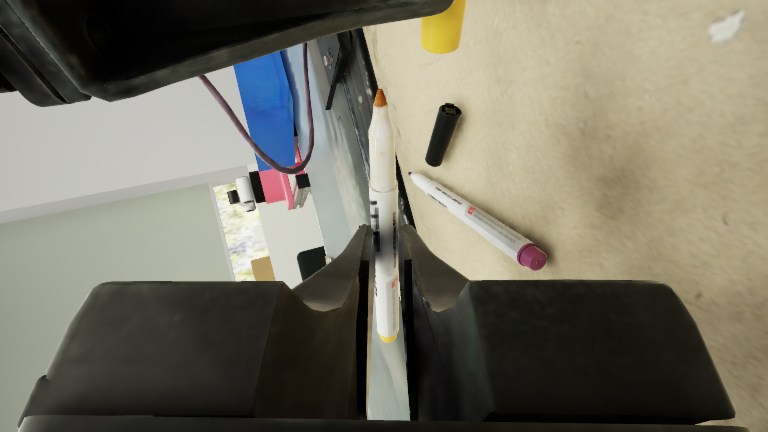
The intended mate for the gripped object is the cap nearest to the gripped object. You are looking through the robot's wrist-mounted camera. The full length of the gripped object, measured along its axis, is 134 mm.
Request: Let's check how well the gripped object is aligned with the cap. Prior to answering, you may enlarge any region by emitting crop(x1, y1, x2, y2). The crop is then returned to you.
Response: crop(230, 0, 520, 290)
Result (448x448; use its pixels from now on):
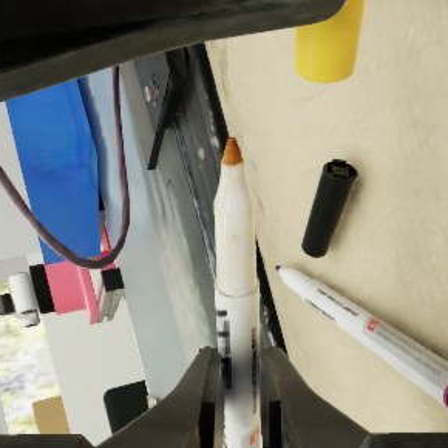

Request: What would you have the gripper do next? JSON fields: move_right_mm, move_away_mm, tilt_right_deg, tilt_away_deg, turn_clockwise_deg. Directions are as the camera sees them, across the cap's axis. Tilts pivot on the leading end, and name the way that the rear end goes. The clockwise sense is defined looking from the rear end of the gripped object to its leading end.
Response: {"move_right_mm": 16.2, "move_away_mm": 9.1, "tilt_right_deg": 0, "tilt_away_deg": 9, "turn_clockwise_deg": 0}
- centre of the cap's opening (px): (324, 67)
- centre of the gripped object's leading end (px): (232, 137)
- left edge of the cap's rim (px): (298, 67)
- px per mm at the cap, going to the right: 5.7
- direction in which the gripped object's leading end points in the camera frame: [-0.02, -0.73, -0.69]
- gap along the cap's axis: 8.3 mm
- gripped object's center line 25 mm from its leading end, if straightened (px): (236, 238)
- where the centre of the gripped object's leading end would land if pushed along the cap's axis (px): (230, 95)
